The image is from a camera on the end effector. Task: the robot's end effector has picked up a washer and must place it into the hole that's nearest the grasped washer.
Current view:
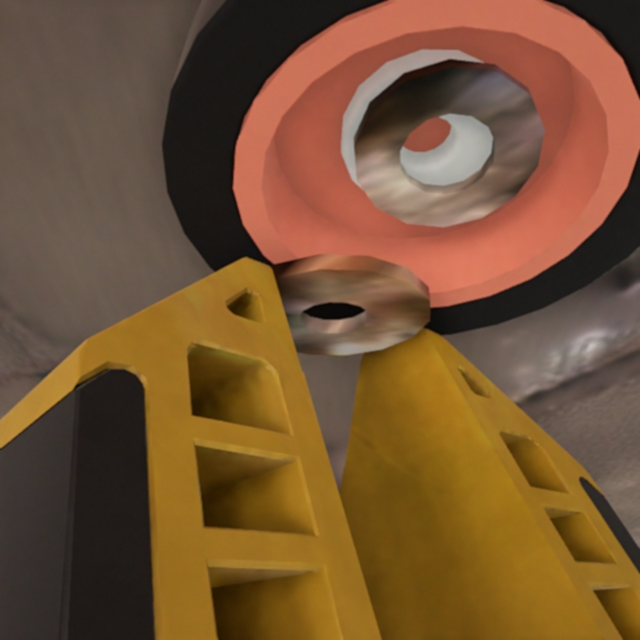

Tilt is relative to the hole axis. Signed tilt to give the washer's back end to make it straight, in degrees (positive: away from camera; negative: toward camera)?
-14°
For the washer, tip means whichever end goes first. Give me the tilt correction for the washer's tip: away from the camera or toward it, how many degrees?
Away from the camera, 14°
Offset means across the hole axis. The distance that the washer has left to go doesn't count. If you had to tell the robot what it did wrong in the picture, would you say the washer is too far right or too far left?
I'd say it's too far left.
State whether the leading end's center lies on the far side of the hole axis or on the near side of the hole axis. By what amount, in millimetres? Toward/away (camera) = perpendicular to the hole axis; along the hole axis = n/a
Far side, 17.3 mm
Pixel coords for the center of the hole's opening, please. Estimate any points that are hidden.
(429, 188)
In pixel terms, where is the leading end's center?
(334, 304)
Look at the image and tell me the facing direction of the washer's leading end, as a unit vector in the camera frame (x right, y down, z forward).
[-0.02, -0.90, 0.43]
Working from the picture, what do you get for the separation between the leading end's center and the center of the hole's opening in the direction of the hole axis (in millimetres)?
4.2 mm
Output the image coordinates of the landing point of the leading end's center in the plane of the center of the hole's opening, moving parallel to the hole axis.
(333, 285)
